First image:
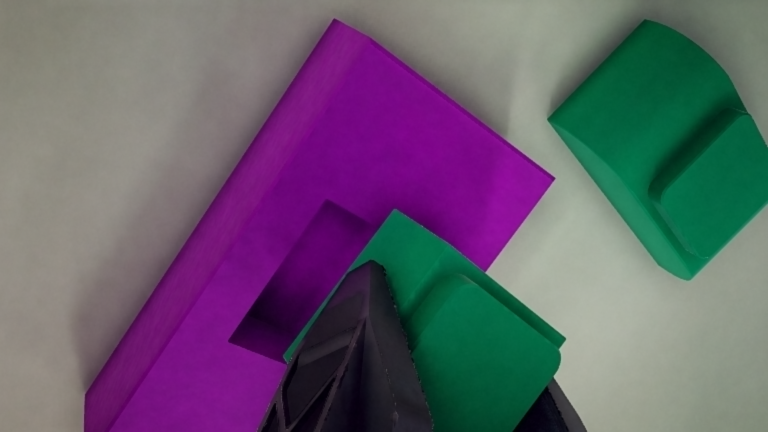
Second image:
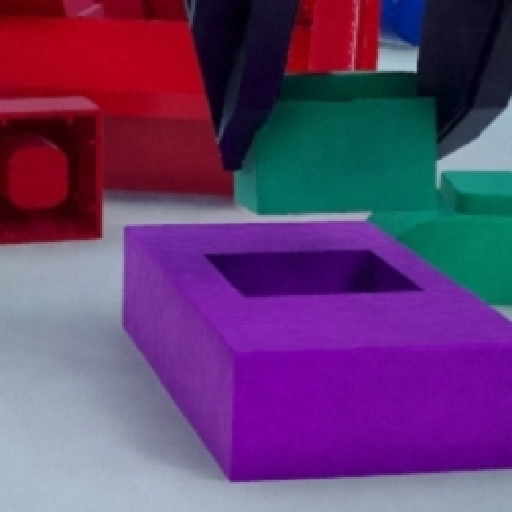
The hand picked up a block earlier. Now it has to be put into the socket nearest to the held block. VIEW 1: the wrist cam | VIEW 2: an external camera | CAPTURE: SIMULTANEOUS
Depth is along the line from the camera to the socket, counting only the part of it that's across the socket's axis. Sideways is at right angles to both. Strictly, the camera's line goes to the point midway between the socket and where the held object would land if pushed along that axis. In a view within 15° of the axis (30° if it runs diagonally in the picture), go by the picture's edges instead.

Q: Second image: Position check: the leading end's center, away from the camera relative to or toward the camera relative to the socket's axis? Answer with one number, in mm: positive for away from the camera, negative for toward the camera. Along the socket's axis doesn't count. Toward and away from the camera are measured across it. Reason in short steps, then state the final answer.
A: The second image: leading end at [331, 205], socket at [310, 272]
The first image: leading end at [400, 323], socket at [344, 304]
Let g be the gap along the axis, d the offset away from the second image's camera, and s the offset to the right in the second image
s ≈ 3.3 mm
In the second image it looks 12.0 mm out along the axis: 0.97 g + 0.23 d = 12.0
In the first image it looks 6.7 mm across the axis (right is positive): 0.98 d + 0.2 s = 6.7
Solving: g = 10.9 mm, d = 6.2 mm
So: 6.2
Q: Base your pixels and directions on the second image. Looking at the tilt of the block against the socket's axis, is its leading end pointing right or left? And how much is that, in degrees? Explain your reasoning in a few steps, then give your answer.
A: Leading end at [331, 205]
20 mm back along its center line: [330, 91]
If it were straight, that would be at [336, 93]
The difference has a component of 6.4 px left
At about 5.72 px/mm, that's 6.4 / 5.72 = 1.1 mm
Its rear end leans asin(1.1 / 20) = 3° that way, so its leading end points right
So: 3 degrees right
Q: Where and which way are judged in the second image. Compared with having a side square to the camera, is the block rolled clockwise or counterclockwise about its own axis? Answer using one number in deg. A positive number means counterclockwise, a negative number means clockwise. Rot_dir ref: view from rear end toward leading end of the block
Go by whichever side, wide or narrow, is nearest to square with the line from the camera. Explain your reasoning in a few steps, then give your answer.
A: Across its leading end, its midline runs from [245, 208] to [417, 202]
Square to the camera, that would run from [244, 206] to [419, 203]
So it's rolled about 10° counterclockwise
So: 10
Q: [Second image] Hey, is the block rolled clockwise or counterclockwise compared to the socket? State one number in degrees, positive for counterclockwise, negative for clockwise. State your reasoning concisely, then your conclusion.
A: Across its leading end, its midline runs from [245, 208] to [417, 202]
Matched to the socket, that would run from [247, 208] to [414, 201]
So it's rolled about 6° clockwise
So: -6
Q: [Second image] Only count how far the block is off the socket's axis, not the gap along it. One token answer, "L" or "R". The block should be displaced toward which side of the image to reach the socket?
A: L
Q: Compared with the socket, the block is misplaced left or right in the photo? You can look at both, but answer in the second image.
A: Right
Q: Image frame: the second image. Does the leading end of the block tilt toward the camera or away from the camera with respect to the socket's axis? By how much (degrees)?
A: 7 degrees toward
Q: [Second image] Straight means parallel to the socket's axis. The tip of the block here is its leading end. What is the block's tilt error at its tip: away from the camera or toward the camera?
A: The tip is off by 7° toward the camera.
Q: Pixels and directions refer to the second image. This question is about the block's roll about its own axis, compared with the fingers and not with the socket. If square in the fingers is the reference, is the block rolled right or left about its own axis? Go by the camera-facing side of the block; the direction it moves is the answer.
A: left
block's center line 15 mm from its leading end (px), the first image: [441, 363]
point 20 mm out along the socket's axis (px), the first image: [382, 366]
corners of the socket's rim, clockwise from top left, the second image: [202, 254], [369, 249], [426, 291], [244, 297]
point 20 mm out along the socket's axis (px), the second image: [315, 160]
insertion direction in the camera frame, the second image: [-0.02, 0.97, 0.26]
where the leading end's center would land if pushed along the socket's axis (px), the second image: [329, 264]
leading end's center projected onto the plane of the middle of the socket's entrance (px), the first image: [379, 293]
